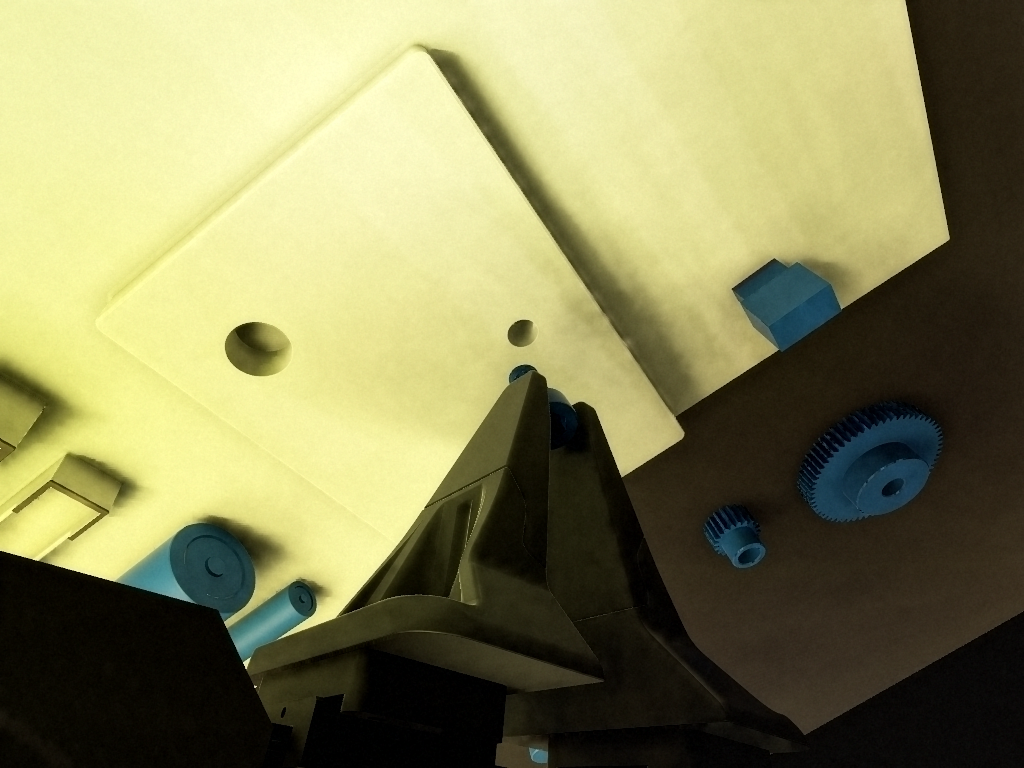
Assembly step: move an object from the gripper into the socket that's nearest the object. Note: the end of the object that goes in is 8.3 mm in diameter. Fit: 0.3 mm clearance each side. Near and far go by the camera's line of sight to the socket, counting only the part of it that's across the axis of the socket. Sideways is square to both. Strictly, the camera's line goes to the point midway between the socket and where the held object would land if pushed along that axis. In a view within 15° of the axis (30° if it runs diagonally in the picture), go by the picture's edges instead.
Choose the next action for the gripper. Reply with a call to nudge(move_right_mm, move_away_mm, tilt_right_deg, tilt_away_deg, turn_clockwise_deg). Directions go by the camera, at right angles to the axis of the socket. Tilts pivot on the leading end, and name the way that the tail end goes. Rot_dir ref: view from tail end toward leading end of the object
nudge(4.9, -1.8, -4, 8, 0)
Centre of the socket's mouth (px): [522, 333]
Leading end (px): [523, 377]
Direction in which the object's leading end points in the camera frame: [-0.22, -0.41, 0.88]
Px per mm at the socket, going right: 3.4
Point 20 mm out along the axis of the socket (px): [539, 369]
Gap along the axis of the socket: 17.7 mm
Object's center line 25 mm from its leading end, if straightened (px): [546, 433]
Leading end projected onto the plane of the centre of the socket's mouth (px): [509, 345]
